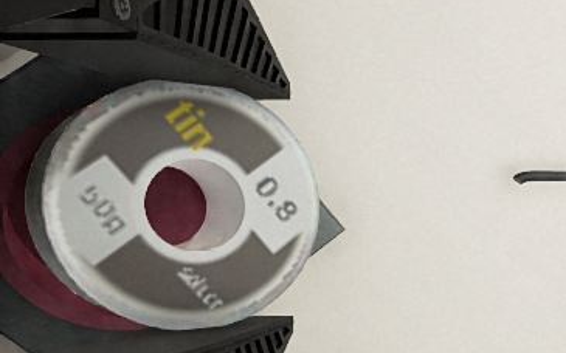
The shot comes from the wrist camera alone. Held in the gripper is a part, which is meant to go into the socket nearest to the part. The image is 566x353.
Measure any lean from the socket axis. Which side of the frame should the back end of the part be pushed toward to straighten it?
Left
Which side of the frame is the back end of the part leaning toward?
Right
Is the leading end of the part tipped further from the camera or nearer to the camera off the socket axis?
Further
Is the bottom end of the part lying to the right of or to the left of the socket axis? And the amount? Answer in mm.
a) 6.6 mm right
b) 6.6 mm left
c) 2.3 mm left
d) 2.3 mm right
a
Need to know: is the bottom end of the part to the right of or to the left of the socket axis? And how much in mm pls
Right, 6.6 mm
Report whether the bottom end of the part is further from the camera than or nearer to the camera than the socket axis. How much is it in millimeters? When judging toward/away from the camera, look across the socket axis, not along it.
Nearer, 8.7 mm
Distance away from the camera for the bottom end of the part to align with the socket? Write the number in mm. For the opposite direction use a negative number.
8.7
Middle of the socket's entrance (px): (136,221)
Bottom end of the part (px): (162,206)
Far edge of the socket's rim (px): (166,312)
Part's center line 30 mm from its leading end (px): (196,207)
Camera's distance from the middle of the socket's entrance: 24.5 cm
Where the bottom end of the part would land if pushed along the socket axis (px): (154,186)
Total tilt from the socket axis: 20°
